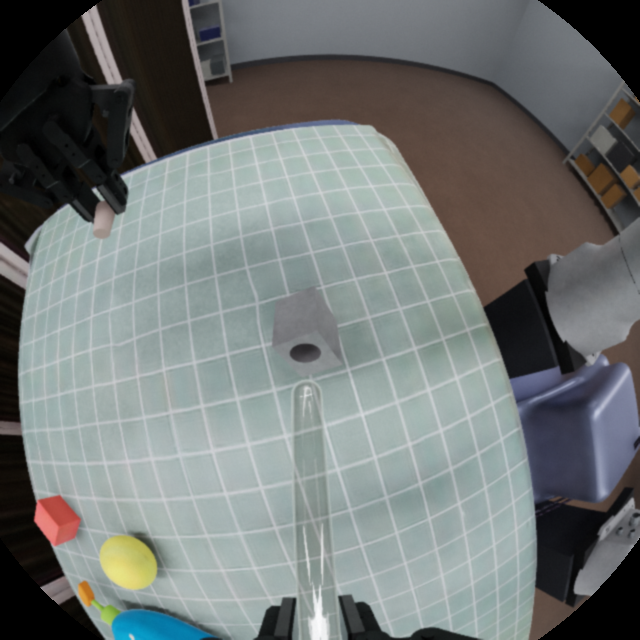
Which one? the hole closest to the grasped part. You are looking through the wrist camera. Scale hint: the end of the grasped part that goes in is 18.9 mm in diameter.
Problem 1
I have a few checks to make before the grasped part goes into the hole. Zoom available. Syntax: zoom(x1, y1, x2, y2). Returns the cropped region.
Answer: zoom(230, 270, 410, 450)
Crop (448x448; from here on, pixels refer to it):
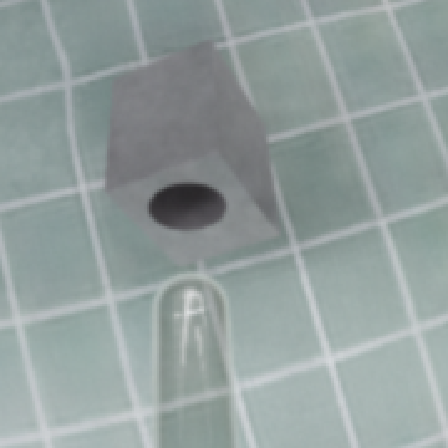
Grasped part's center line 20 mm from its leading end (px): [192, 348]
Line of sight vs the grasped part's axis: 58 deg
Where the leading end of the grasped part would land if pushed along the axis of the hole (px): [187, 212]
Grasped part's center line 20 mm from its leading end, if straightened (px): [192, 349]
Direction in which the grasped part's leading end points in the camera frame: [-0.06, -0.71, 0.71]
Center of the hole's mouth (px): [187, 207]
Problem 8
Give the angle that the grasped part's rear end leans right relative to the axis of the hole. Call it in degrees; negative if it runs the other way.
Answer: 0
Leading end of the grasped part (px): [189, 278]
